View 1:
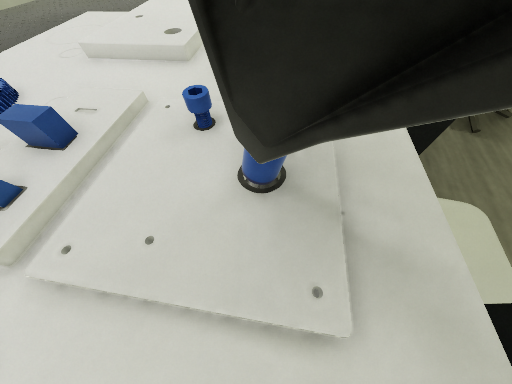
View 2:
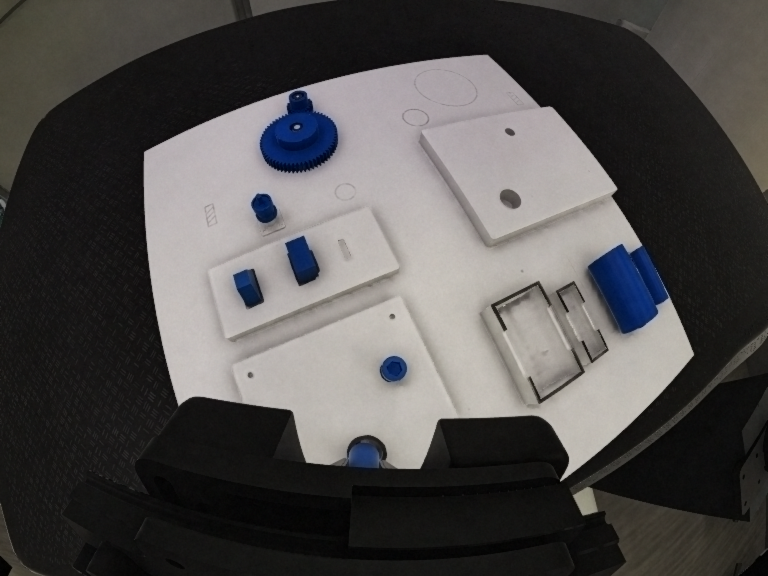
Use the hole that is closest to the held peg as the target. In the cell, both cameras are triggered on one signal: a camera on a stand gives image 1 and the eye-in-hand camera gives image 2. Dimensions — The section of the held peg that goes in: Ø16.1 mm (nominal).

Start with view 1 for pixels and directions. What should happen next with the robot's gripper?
Swing the held peg's tail end 10° left and 7° to the far side, pivoting on its leading end. Move the held peg 1 mm right and 1 mm to the far side. Then guide it straight in.
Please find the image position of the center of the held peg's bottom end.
(260, 168)
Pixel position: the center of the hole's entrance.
(261, 173)
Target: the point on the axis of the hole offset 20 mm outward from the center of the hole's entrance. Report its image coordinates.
(261, 138)
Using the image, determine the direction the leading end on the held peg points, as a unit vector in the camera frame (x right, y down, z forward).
[-0.14, 0.43, 0.89]
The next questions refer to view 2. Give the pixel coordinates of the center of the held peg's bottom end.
(364, 455)
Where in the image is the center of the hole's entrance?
(367, 454)
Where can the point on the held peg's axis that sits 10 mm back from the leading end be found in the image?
(363, 462)
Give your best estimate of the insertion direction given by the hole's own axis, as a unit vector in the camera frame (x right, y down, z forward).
[-0.05, 0.33, 0.94]
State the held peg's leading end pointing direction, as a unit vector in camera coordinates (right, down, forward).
[-0.04, 0.12, 0.99]
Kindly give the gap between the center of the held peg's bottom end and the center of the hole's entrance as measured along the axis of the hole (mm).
5 mm
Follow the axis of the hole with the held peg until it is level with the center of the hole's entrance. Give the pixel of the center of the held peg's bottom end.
(364, 454)
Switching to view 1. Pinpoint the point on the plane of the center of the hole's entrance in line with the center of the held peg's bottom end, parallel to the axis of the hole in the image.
(260, 175)
